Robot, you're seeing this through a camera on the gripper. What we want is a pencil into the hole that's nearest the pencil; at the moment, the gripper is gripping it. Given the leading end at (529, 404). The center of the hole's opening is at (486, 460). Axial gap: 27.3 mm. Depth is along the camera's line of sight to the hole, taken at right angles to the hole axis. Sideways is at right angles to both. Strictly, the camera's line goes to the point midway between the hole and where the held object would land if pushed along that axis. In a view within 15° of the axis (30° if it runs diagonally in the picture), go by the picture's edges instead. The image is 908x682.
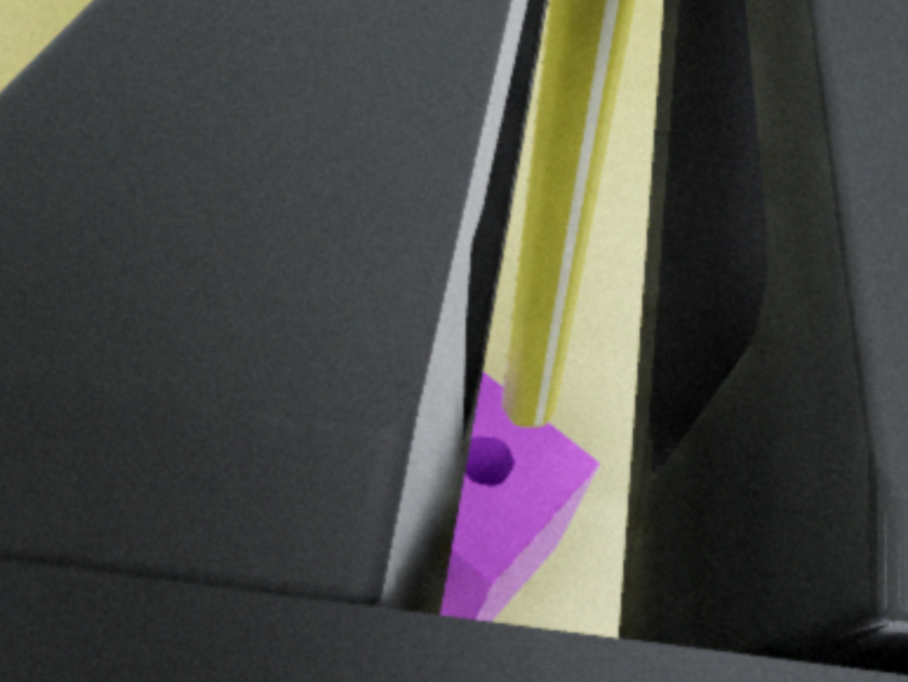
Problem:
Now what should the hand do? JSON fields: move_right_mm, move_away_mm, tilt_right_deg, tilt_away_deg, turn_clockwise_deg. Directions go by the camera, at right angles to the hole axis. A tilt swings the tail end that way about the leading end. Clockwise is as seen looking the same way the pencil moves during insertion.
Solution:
{"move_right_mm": -2.9, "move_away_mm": 4.3, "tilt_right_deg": 6, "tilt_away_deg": 5, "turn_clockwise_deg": 0}
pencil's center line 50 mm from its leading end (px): (561, 197)
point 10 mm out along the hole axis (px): (497, 430)
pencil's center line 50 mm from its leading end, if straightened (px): (617, 182)
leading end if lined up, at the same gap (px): (519, 372)
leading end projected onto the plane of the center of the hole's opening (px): (494, 490)
